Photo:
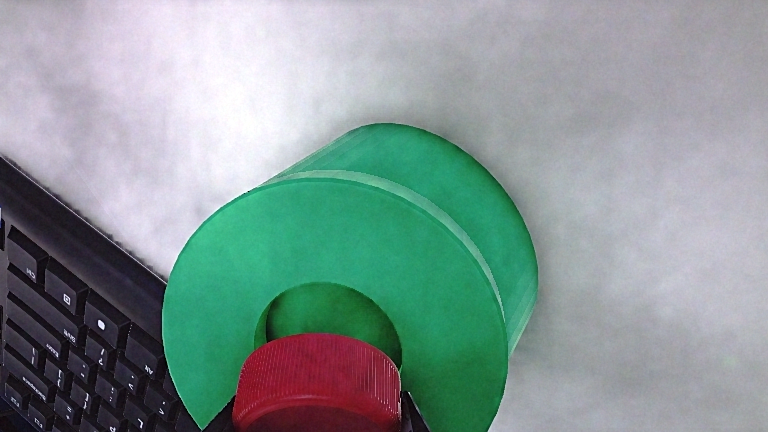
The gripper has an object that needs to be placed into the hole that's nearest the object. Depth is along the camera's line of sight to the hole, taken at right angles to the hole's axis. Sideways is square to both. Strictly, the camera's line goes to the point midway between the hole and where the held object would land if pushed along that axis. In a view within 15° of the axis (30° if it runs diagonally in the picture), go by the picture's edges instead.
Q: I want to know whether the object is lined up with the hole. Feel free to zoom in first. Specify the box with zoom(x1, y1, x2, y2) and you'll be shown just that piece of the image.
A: zoom(220, 152, 500, 432)
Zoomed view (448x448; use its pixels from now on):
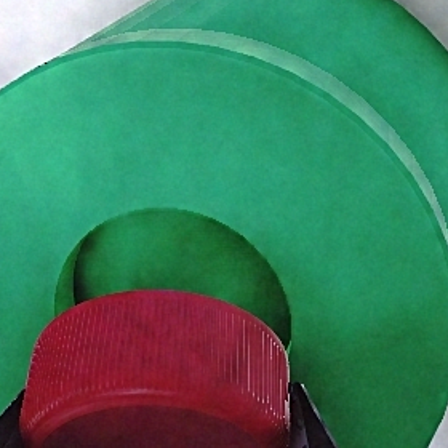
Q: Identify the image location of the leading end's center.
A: x=161, y=369
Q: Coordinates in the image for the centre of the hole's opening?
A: x=170, y=322
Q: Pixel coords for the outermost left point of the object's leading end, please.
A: x=34, y=345
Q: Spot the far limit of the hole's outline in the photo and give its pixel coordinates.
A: x=124, y=414
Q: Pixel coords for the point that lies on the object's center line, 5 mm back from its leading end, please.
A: x=158, y=407
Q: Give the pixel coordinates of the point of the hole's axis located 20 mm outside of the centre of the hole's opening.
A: x=127, y=405
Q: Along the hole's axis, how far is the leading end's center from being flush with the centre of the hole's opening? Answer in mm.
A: 14.4 mm
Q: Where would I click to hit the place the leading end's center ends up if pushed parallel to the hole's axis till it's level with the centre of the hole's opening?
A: x=188, y=313
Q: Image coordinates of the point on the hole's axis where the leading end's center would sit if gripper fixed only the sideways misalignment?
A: x=141, y=379
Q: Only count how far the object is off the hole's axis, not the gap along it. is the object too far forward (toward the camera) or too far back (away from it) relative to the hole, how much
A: too far forward, 2.5 mm
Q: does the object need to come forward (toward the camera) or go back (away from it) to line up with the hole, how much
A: back, 2.5 mm
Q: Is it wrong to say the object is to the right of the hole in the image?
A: No
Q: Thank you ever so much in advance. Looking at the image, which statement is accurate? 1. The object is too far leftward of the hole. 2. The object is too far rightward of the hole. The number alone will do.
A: 2
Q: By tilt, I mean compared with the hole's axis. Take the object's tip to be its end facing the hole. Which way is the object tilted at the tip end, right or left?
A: Left
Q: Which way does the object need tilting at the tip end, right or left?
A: Right
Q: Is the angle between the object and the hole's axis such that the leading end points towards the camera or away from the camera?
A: Towards
